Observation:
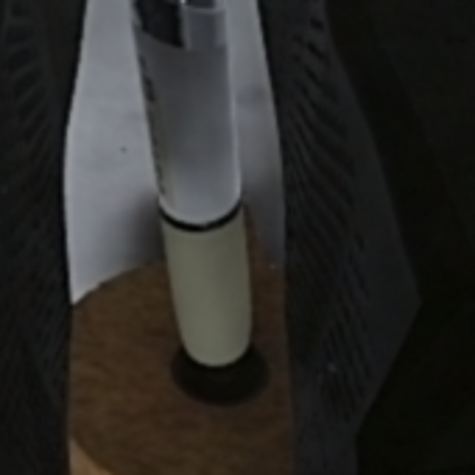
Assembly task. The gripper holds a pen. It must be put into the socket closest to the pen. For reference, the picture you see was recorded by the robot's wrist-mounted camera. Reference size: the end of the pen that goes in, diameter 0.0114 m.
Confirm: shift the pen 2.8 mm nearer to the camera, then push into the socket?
No. That move goes the wrong way. Tilt the pen's rear end 8 degrees to the right and 11 degrees further from the camera, pivoting on its leading end. Move the pen 2.8 mm further from the camera. Then slide it straight in.
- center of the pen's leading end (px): (221, 377)
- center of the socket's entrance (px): (220, 369)
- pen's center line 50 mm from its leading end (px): (202, 216)
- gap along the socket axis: 1.1 mm
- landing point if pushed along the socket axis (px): (220, 380)
